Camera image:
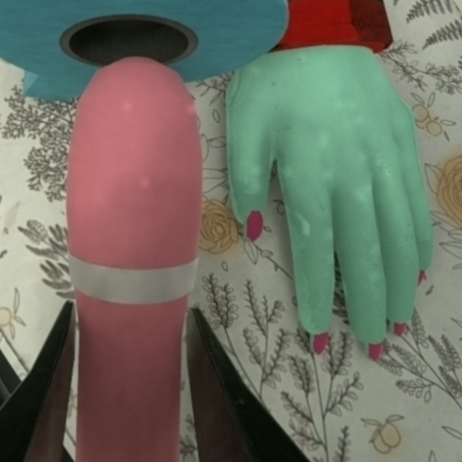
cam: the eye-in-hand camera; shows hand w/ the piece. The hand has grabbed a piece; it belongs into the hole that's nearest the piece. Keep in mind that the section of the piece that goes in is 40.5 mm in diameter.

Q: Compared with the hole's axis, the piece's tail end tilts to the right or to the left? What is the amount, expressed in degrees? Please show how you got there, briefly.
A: Leading end at [137, 60]
50 mm back along its center line: [133, 200]
If it were straight, that would be at [137, 202]
The difference has a component of 4.1 px to the left
At about 2.92 px/mm, that's 4.1 / 2.92 = 1.4 mm
Its tail end leans asin(1.4 / 50) = 2° that way, so its leading end points to the right
=> left, 2 deg
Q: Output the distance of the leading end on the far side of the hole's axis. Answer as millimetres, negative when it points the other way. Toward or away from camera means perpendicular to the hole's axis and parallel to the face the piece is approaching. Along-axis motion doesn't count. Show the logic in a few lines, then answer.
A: Leading end at [137, 60], hole at [128, 47]
Gap along the axis ≈ 2.6 mm
Pushed straight in, it lands at [137, 54]
Its miss has a component of 7.2 px further from the camera
Scale that way ≈ 1.07 px/mm
Offset = 7.2 / 1.07 = 6.7 mm
=> +6.7
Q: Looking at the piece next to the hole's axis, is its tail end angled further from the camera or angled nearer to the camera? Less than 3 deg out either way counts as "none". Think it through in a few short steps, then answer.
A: If it were straight, the piece would be seen about 69° from end-on
It's seen about 76° from end-on
Its tail end leans 76 - 69 = 7° further from the camera, so its leading end points nearer to the camera
=> further
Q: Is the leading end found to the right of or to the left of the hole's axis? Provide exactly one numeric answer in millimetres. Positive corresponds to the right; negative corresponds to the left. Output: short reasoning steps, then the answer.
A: Leading end at [137, 60], hole at [128, 47]
Gap along the axis ≈ 2.6 mm
Pushed straight in, it lands at [137, 54]
Its miss has a component of 9.0 px to the right
Scale that way ≈ 2.79 px/mm
Offset = 9.0 / 2.79 = 3.2 mm
=> +3.2
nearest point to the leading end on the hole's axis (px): [128, 54]
